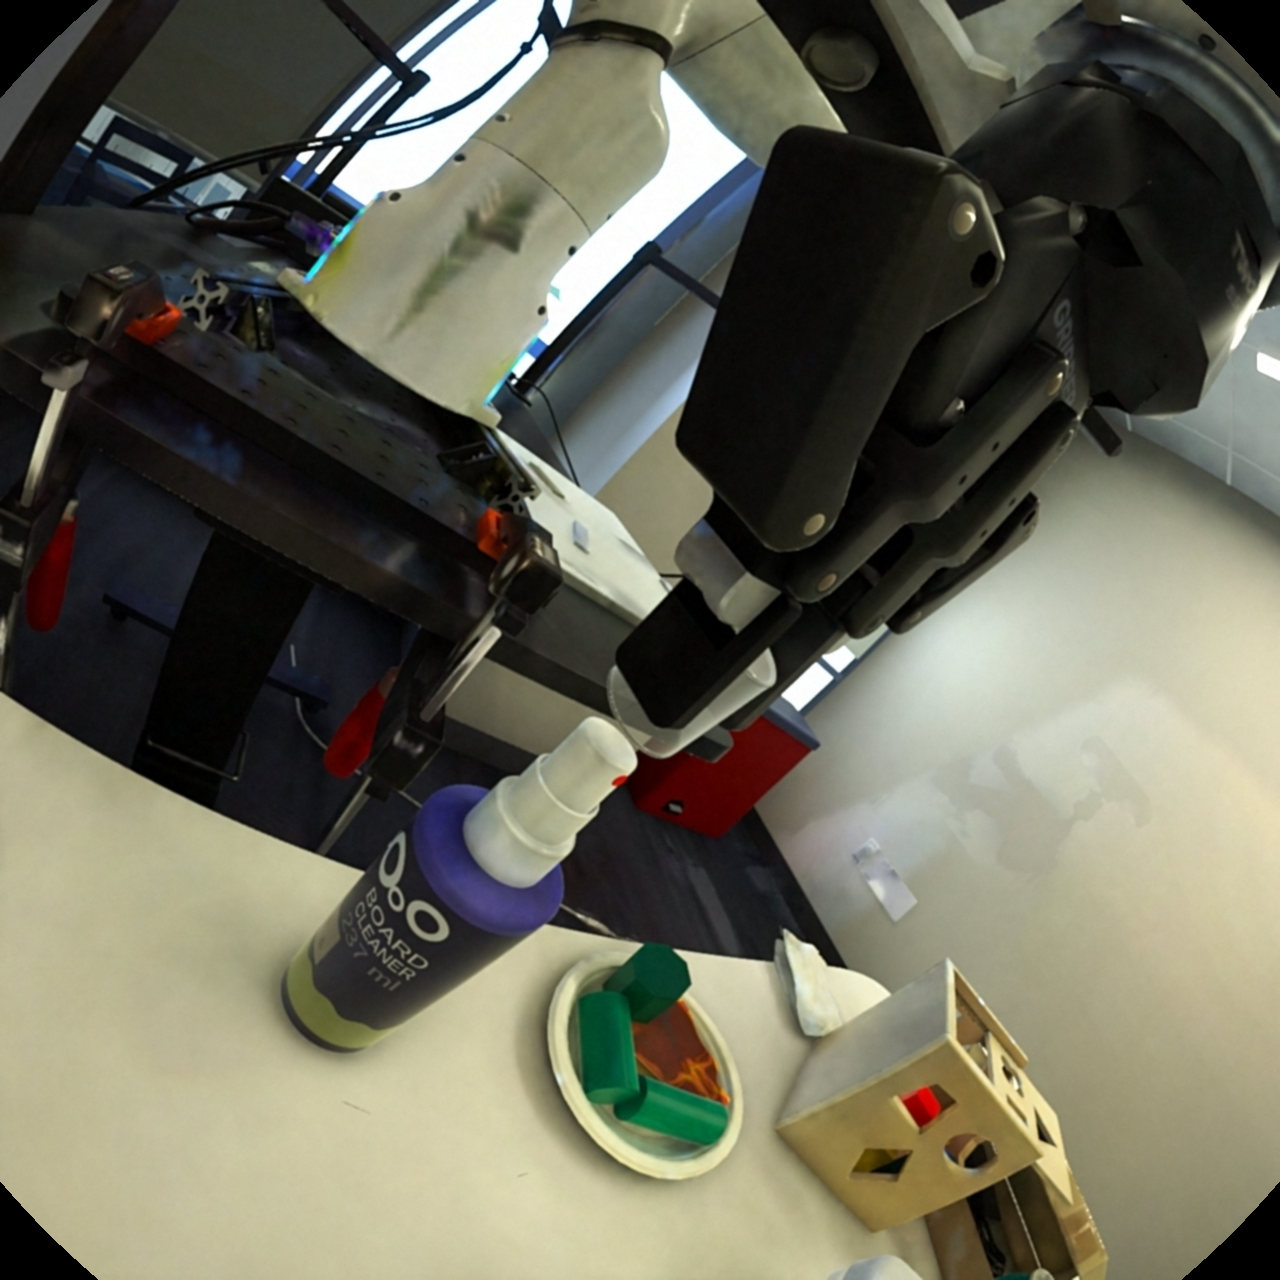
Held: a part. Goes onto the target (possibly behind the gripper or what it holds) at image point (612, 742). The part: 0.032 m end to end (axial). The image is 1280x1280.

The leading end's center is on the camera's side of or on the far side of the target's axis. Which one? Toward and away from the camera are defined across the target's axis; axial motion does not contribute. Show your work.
Leading end at (645, 708), target at (612, 742)
Gap along the axis ≈ 13.1 mm
Pushed straight on, it lands at (609, 743)
Its miss has a component of 3.0 px towards the camera
Scale that way ≈ 1.62 px/mm
Offset = 3.0 / 1.62 = 1.9 mm
=> camera's side
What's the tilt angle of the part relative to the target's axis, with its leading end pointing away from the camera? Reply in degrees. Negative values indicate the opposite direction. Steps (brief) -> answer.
If it were straight, the part would be seen about 71° from end-on
It's seen about 57° from end-on
Its tail end leans 71 - 57 = 14° towards the camera, so its leading end points away from the camera
=> 14
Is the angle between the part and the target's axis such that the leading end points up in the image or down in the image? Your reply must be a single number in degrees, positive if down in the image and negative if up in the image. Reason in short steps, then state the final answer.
Leading end at (645, 708)
10 mm back along its center line: (676, 690)
If it were straight, that would be at (673, 680)
The difference has a component of 9.1 px down in the image
At about 4.27 px/mm, that's 9.1 / 4.27 = 2.1 mm
Its tail end leans asin(2.1 / 10) = 12° that way, so its leading end points up in the image
=> -12
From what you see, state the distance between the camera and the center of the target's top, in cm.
14.6 cm
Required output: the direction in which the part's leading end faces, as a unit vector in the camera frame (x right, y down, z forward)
[-0.73, 0.48, 0.49]
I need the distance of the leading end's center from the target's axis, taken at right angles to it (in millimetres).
1.9
